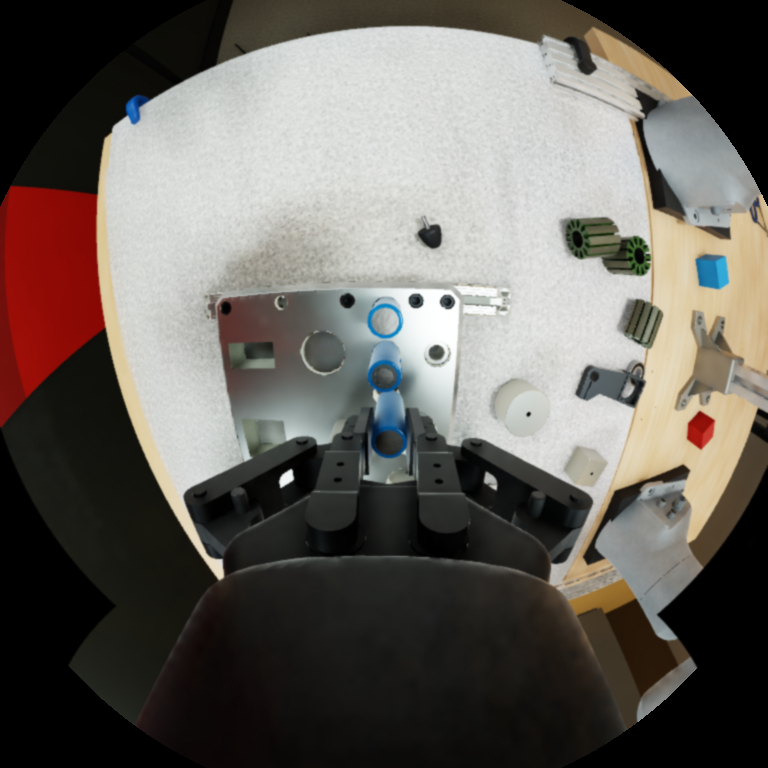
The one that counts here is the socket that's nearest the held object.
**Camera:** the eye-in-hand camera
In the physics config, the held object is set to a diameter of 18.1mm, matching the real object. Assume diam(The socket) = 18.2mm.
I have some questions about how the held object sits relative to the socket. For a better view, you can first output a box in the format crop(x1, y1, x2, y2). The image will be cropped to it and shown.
crop(340, 360, 450, 470)
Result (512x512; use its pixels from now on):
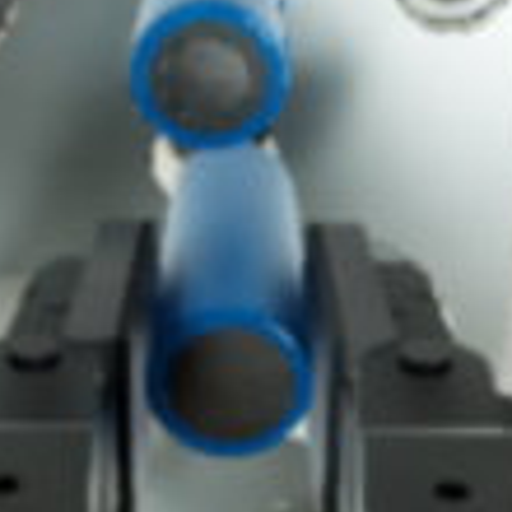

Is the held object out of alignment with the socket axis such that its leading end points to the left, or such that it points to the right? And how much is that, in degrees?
1 degree right

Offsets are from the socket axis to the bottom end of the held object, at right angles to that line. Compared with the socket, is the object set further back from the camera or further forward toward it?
Further back

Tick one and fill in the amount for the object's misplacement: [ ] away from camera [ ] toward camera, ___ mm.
Away from camera, 2.8 mm

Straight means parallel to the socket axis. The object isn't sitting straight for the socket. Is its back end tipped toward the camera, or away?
Toward

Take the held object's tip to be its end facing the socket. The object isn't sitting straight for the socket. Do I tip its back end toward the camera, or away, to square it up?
Away
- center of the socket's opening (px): (214,160)
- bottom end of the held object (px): (233,195)
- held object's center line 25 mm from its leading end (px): (231,255)
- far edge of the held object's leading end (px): (232,251)
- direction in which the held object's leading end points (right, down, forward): [0.03, -0.26, 0.96]
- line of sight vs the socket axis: 22 degrees
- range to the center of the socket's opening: 20.9 cm
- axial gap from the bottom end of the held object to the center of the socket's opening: 6.8 mm
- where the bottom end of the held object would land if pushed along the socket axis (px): (232,177)
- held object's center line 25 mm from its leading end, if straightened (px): (233,270)
